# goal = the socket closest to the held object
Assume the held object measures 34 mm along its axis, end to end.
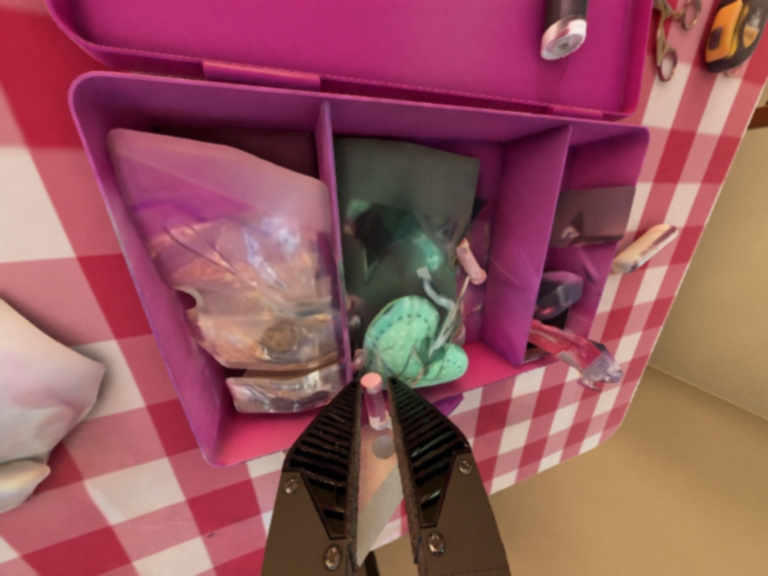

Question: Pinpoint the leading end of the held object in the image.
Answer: [380, 421]
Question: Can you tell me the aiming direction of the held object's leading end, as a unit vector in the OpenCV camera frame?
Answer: [0.10, 0.93, 0.36]
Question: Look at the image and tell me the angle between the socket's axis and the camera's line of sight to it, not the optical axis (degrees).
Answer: 35.6°
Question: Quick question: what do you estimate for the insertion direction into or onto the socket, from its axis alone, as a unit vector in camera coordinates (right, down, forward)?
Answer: [0.11, 0.92, 0.37]
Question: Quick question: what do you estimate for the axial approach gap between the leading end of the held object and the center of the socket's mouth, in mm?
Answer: 16.4 mm
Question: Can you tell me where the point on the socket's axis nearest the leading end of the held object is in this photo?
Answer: [381, 428]
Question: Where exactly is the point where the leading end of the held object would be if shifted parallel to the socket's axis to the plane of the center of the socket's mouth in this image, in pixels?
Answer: [383, 440]
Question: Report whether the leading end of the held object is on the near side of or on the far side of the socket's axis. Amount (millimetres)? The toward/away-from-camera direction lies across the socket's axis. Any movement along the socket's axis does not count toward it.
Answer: Far side, 4.3 mm
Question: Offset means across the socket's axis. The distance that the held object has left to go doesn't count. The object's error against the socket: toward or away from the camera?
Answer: Away
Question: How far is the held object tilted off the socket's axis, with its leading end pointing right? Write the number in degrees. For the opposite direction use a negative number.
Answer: -0.6
